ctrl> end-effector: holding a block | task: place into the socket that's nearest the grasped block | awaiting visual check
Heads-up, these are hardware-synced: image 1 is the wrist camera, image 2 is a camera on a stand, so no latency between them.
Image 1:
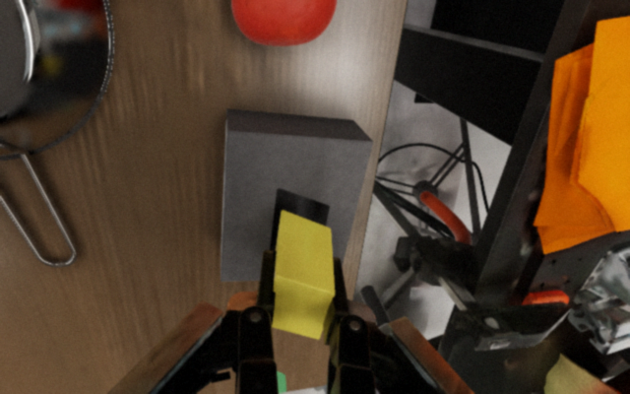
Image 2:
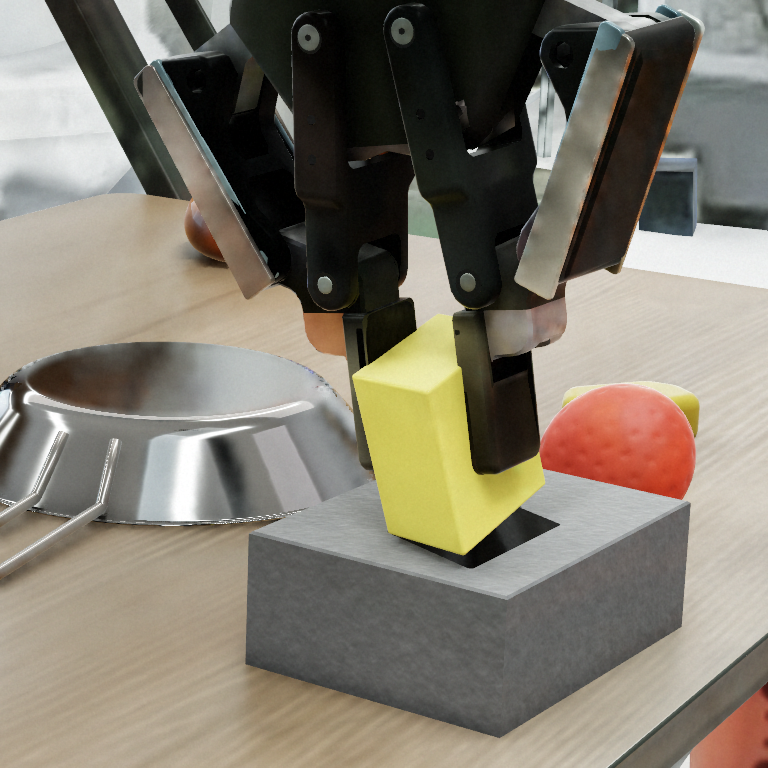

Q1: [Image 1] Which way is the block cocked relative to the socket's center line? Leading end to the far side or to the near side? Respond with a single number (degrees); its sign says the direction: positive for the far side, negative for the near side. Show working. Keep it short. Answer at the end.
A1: Leading end at [301, 244]
30 mm back along its center line: [300, 292]
If it were straight, that would be at [313, 284]
The difference has a component of 5.4 px to the far side
At about 1.52 px/mm, that's 5.4 / 1.52 = 3.6 mm
Its rear end leans asin(3.6 / 30) = 7° that way, so its leading end points to the near side
Final answer: -7
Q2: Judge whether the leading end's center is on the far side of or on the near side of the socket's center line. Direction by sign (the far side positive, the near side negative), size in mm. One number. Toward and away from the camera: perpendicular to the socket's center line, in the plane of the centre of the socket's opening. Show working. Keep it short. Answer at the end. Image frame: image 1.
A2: Image 1: leading end at [301, 244], socket at [298, 230]
Image 2: leading end at [467, 509], socket at [474, 528]
Let g be the gap along the axis, d the offset away from image 1's camera, and s the offset to the right in image 1
s ≈ -1.0 mm
In image 1 it looks 7.8 mm out along the axis: 0.6 g + 0.8 d = 7.8
In image 2 it looks 4.3 mm out along the axis: 0.95 g - 0.31 d - 0.05 s = 4.3
Solving: g = 6.2 mm, d = 5.1 mm
Final answer: +5.1
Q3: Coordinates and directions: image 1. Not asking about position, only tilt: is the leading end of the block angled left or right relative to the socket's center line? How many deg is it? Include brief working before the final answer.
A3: Leading end at [301, 244]
30 mm back along its center line: [300, 292]
If it were straight, that would be at [313, 284]
The difference has a component of 14.6 px left
At about 2.14 px/mm, that's 14.6 / 2.14 = 6.8 mm
Its rear end leans asin(6.8 / 30) = 13° that way, so its leading end points right
Final answer: 13° right
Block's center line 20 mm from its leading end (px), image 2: [450, 431]
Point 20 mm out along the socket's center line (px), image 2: [478, 447]
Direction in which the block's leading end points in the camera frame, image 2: [0.21, 0.92, 0.32]
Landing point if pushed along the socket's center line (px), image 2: [466, 534]
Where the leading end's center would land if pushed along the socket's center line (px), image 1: [299, 237]
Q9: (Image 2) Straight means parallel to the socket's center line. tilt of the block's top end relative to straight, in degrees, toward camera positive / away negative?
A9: +5°
